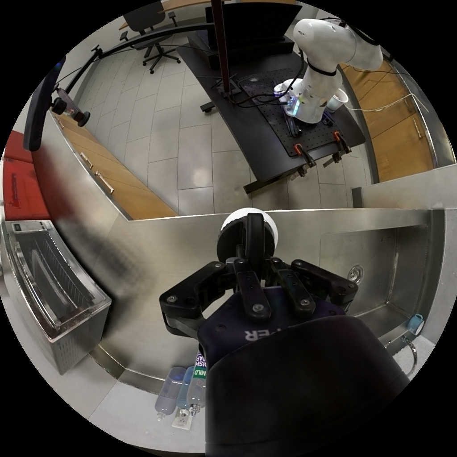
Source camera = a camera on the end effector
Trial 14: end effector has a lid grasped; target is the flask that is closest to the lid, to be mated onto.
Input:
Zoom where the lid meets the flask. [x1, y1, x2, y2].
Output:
[170, 190, 300, 320]
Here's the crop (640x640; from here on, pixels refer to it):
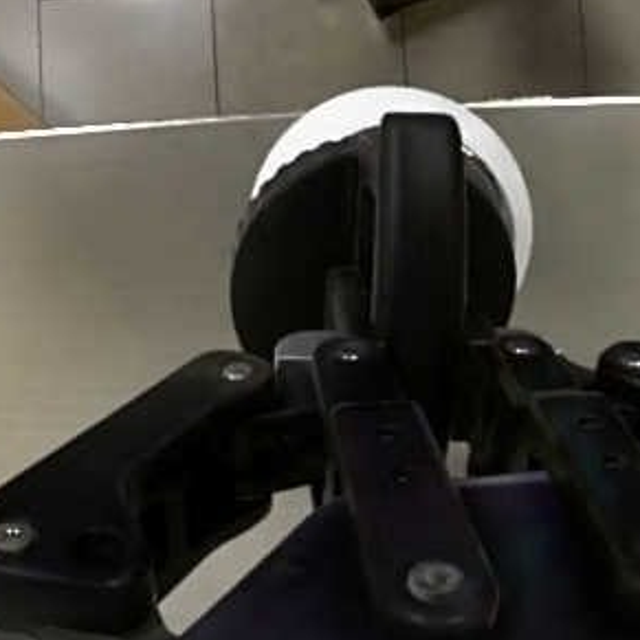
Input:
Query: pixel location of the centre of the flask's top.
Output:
[401, 244]
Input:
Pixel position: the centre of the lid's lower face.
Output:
[364, 267]
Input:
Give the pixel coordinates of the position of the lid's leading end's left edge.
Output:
[229, 271]
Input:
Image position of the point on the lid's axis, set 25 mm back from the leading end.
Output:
[382, 300]
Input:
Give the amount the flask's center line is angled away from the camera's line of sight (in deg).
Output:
8
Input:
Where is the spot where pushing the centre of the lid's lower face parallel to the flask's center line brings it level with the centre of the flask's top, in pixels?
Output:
[363, 262]
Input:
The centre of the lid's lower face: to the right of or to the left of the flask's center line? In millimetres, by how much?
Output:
10 mm left
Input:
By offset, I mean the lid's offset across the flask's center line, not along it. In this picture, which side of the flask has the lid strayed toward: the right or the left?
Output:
It has strayed toward the left.
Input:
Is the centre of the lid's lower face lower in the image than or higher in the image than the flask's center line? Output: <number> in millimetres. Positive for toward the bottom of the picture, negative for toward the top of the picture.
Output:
5
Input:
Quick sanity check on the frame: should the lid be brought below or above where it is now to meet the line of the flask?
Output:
Above
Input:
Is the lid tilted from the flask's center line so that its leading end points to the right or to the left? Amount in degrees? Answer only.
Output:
7° left
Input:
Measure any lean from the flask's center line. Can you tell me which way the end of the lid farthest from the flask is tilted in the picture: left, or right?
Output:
Right
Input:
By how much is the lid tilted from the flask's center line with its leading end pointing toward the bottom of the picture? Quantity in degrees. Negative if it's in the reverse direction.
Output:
-9
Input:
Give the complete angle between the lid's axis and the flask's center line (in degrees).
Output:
12
